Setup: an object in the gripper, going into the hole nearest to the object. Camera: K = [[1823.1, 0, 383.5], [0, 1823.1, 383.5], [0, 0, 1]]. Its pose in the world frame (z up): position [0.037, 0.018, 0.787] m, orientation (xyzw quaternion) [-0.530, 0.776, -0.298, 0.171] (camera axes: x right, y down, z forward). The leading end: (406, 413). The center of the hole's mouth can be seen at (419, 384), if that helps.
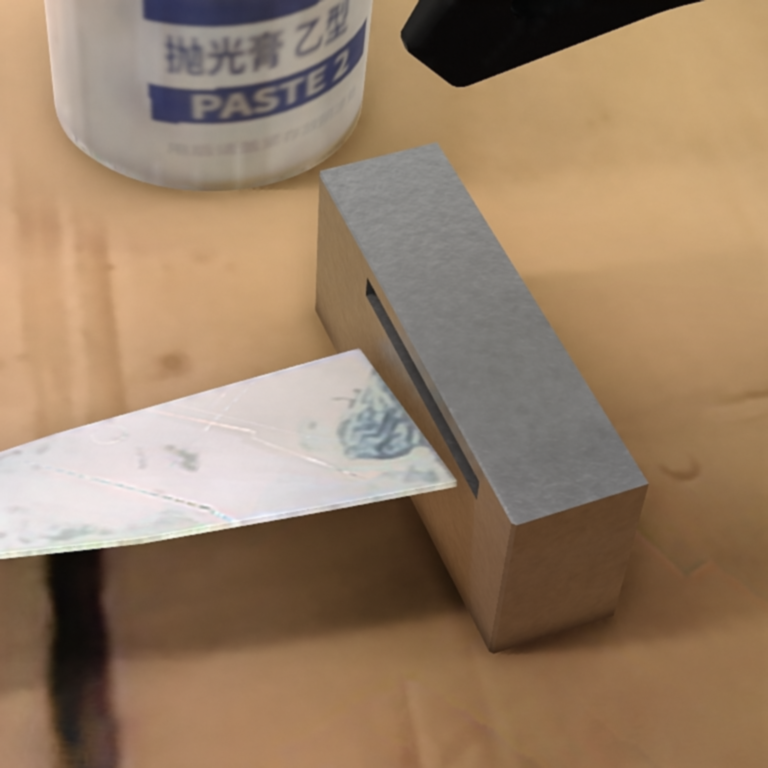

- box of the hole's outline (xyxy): [365, 277, 479, 500]
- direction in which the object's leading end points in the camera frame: [0.93, -0.20, 0.31]
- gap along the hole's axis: 2.9 mm
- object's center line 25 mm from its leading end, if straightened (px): (286, 448)
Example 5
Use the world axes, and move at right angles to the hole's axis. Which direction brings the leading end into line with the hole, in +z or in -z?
+z
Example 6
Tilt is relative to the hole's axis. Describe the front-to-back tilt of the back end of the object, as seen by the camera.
Leaning toward the camera
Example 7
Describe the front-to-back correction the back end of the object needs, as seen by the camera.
Leaning away from the camera
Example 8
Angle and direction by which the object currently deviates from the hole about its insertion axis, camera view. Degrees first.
17° counterclockwise
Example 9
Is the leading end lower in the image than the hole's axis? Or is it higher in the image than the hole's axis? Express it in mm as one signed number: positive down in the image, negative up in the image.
4.7
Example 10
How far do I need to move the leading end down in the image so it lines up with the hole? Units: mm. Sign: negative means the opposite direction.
-4.7
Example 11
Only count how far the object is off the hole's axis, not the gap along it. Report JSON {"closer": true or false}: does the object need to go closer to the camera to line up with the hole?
{"closer": true}
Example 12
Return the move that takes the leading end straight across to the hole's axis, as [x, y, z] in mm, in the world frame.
[1.1, 0.0, 6.4]
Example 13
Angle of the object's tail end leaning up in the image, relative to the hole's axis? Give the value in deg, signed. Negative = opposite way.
3
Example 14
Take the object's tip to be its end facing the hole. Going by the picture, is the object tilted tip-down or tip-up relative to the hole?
tip-down
